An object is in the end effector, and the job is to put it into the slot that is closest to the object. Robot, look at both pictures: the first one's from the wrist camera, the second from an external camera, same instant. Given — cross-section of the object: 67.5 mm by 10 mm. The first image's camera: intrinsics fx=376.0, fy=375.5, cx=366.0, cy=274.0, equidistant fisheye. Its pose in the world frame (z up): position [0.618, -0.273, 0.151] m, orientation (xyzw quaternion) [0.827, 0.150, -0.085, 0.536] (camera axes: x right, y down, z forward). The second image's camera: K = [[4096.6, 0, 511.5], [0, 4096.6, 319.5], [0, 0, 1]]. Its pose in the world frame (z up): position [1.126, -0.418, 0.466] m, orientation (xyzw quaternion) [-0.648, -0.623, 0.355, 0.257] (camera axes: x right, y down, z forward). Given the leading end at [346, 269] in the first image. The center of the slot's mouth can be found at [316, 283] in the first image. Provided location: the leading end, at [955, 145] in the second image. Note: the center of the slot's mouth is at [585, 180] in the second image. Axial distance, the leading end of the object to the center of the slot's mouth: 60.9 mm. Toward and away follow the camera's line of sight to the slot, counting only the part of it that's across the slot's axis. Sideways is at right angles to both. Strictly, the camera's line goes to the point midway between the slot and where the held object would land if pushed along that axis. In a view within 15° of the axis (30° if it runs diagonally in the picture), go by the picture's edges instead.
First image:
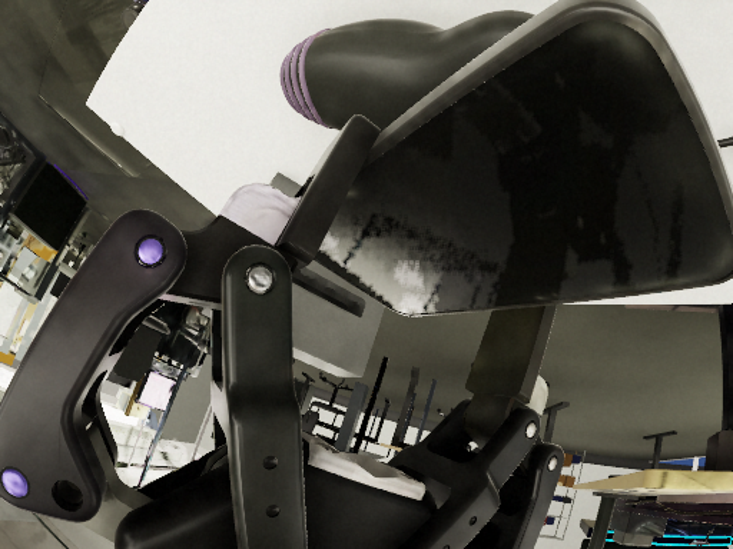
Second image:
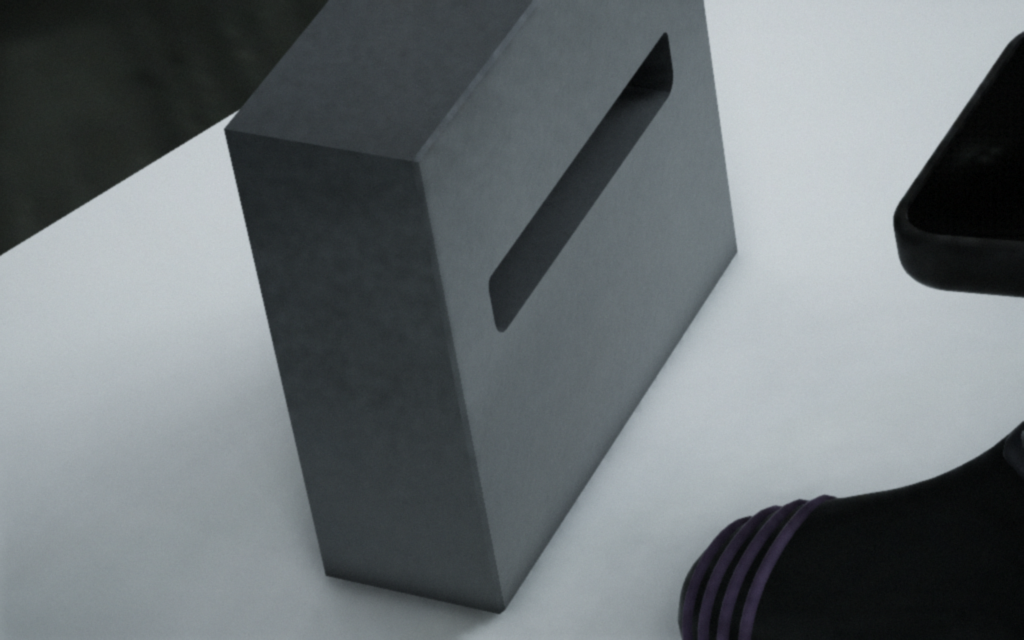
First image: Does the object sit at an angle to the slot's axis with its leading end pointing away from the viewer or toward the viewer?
Away
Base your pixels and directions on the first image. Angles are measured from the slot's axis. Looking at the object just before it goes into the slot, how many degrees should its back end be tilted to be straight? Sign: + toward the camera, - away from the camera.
-5°
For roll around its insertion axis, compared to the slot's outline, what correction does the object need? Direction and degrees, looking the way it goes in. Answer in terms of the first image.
Counterclockwise 4°
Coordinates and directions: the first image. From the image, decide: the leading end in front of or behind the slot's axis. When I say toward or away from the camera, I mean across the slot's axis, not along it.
In front
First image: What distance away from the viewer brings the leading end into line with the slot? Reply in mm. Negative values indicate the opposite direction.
+14.8
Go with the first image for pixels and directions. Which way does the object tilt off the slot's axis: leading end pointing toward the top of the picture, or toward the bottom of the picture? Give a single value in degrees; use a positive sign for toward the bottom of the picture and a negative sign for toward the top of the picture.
-3
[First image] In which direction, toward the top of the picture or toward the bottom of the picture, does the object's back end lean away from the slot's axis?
Down
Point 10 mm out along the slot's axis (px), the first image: [323, 280]
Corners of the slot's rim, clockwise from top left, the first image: [267, 246], [367, 301], [361, 318], [259, 264]
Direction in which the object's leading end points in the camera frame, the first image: [-0.48, 0.13, 0.87]
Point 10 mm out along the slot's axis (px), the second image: [641, 189]
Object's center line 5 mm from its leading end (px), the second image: [986, 148]
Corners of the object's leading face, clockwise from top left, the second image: [1015, 26], [1023, 78], [892, 272], [883, 218]
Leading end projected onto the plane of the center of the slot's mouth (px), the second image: [599, 89]
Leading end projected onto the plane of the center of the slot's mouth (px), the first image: [294, 294]
